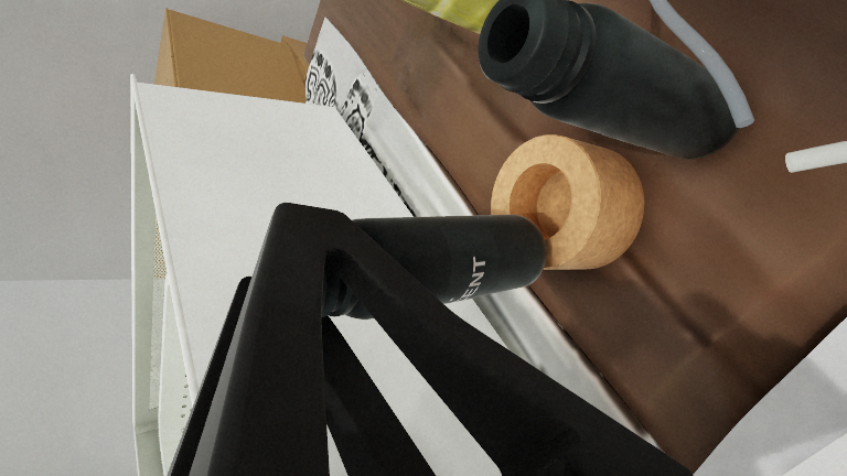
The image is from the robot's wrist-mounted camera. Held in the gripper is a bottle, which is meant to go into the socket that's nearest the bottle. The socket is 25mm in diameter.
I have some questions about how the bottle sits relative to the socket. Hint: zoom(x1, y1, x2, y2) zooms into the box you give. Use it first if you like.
zoom(350, 60, 600, 310)
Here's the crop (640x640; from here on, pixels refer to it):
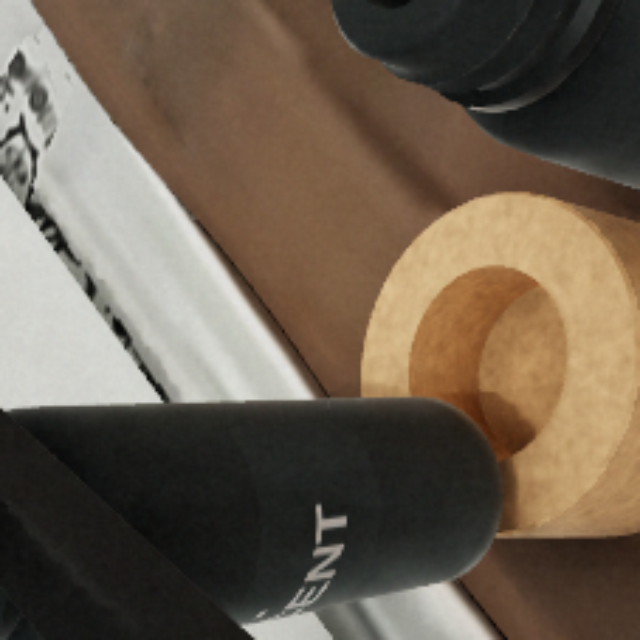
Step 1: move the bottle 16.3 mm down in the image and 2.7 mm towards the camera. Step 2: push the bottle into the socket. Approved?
No. That move goes the wrong way. Swing the bottle's back end 5° up in the image and 6° away from the camera, pivoting on its leading end. Shift the bottle 16.3 mm up in the image and 2.7 mm towards the camera. Then slide it straight in.
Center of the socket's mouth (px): [482, 364]
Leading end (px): [428, 489]
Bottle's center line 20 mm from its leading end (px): [324, 501]
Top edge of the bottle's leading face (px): [432, 397]
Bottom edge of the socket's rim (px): [473, 463]
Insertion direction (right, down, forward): [0.80, 0.04, 0.60]
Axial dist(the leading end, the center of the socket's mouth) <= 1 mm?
No
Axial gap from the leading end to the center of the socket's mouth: 5.0 mm
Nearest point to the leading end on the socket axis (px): [456, 361]
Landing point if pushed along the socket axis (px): [454, 490]
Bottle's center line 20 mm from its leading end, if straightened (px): [312, 485]
